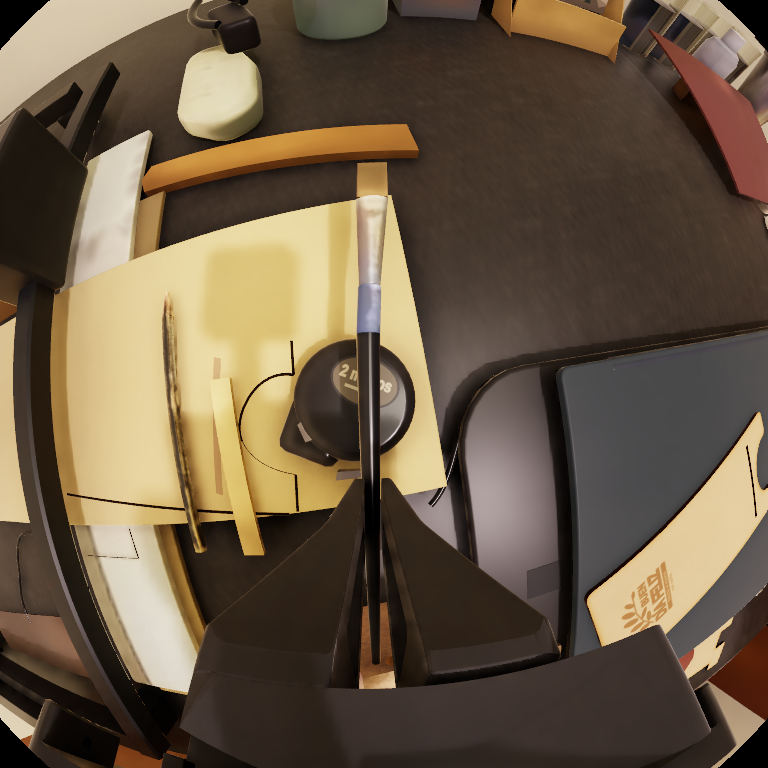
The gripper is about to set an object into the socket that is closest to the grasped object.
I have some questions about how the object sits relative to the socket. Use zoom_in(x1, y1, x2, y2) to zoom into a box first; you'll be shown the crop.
zoom_in(330, 610, 430, 710)
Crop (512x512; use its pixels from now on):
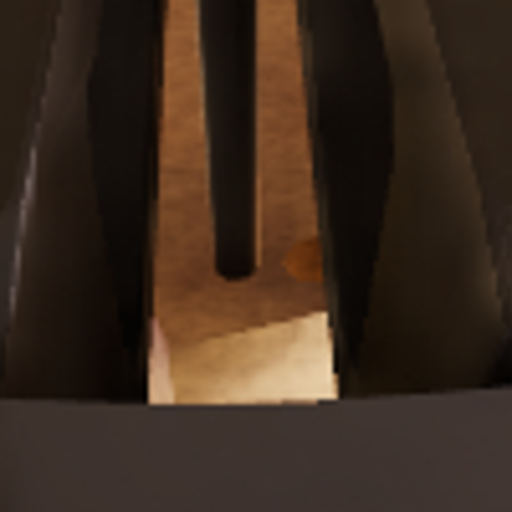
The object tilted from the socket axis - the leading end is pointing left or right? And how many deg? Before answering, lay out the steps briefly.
Leading end at (236, 266)
20 mm back along its center line: (231, 82)
If it were straight, that would be at (211, 75)
The difference has a component of 19.6 px right
At about 13.67 px/mm, that's 19.6 / 13.67 = 1.4 mm
Its rear end leans asin(1.4 / 20) = 4° that way, so its leading end points left
Answer: left, 4°
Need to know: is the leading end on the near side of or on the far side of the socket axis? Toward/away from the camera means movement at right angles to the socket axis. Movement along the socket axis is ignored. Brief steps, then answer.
Leading end at (236, 266), socket at (323, 259)
Gap along the axis ≈ 2.1 mm
Pushed straight in, it lands at (238, 284)
Its miss has a component of 17.5 px to the near side
Scale that way ≈ 7.49 px/mm
Offset = 17.5 / 7.49 = 2.3 mm
Answer: near side
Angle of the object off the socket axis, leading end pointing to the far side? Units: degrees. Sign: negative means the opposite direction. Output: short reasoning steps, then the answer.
If it were straight, the object would be seen about 49° from end-on
It's seen about 46° from end-on
Its rear end leans 49 - 46 = 3° to the near side, so its leading end points to the far side
Answer: 3
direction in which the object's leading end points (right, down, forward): [0.01, 1.00, -0.03]
